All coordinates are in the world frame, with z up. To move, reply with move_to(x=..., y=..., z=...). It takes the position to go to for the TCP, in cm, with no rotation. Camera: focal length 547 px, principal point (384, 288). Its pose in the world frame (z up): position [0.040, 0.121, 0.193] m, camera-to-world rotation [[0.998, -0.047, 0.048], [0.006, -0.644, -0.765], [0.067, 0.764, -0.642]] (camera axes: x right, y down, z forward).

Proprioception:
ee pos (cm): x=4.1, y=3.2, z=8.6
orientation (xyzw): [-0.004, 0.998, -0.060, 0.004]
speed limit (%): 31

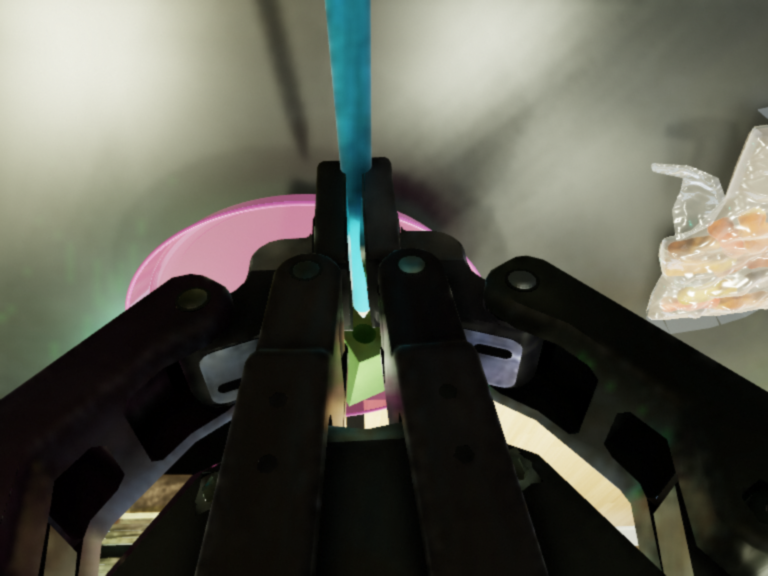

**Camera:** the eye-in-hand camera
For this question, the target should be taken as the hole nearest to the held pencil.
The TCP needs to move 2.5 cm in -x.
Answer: move_to(x=1.6, y=3.2, z=8.6)
